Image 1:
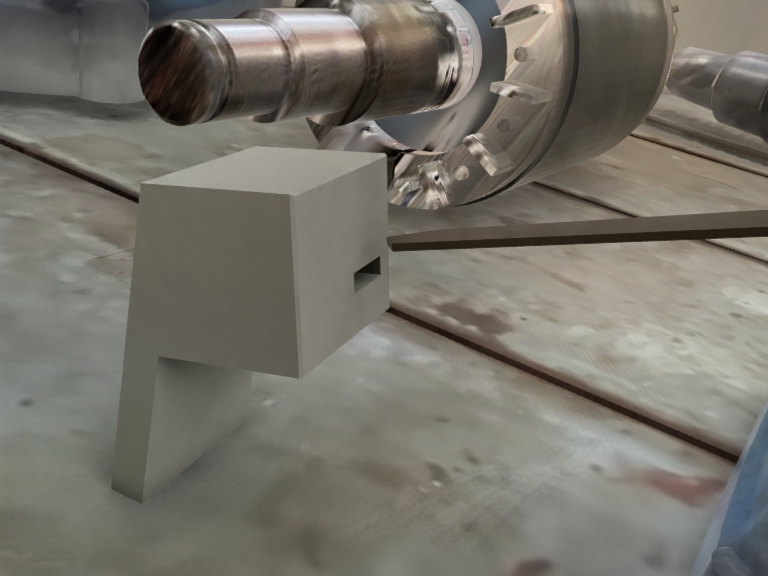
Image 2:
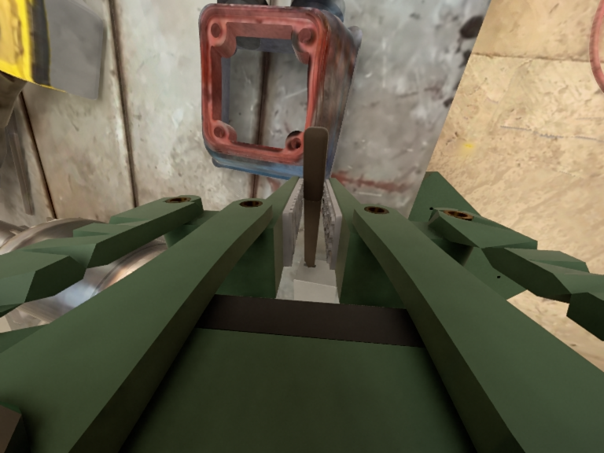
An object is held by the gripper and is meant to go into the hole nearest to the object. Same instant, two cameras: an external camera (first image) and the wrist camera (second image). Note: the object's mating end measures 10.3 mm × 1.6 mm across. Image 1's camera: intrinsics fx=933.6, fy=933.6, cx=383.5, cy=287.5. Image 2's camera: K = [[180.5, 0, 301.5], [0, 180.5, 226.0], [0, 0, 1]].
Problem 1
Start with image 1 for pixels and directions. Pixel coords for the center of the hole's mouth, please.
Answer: (367, 274)
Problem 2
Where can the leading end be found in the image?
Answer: (384, 241)
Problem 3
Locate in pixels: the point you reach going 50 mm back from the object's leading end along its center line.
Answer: (649, 228)
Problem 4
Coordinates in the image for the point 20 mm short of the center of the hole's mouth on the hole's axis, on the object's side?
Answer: (464, 284)
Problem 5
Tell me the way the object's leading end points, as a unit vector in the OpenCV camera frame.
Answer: [-0.89, 0.02, 0.45]
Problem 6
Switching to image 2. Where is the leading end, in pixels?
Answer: (309, 267)
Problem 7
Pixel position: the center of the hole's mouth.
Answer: (309, 265)
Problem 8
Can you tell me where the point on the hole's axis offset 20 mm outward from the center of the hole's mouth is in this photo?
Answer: (310, 249)
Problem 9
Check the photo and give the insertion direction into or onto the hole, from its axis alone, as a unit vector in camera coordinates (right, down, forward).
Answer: [0.00, 0.86, 0.51]
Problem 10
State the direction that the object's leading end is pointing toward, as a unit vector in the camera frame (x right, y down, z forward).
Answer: [-0.01, 0.78, 0.63]
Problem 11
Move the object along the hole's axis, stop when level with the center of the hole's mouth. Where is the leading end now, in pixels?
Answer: (309, 270)
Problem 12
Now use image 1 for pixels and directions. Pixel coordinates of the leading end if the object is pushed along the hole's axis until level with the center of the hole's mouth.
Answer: (364, 240)
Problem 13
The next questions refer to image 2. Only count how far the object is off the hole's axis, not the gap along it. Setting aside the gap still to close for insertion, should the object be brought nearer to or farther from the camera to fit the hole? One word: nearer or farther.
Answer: farther
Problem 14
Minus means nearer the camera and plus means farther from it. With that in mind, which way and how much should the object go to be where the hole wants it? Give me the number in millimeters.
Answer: +7.2 mm
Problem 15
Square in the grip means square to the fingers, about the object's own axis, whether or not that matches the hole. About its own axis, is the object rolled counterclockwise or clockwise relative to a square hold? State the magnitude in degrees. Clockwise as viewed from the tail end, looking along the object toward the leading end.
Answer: clockwise, 9°
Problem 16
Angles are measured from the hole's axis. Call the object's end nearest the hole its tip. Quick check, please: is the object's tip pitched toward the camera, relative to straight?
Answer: No
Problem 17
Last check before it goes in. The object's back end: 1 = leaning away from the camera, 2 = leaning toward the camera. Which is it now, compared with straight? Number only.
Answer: 2
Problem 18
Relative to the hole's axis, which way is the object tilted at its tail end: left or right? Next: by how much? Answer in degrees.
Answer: right, 1°
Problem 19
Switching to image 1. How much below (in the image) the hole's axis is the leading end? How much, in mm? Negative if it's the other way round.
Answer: -6.6
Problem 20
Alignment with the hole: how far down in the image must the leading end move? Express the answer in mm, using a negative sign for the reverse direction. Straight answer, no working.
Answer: +6.6
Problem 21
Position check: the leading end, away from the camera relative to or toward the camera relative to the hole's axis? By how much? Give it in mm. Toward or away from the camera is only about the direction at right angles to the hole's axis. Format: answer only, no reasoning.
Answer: toward, 3.0 mm
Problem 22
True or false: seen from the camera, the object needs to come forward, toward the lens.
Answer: False
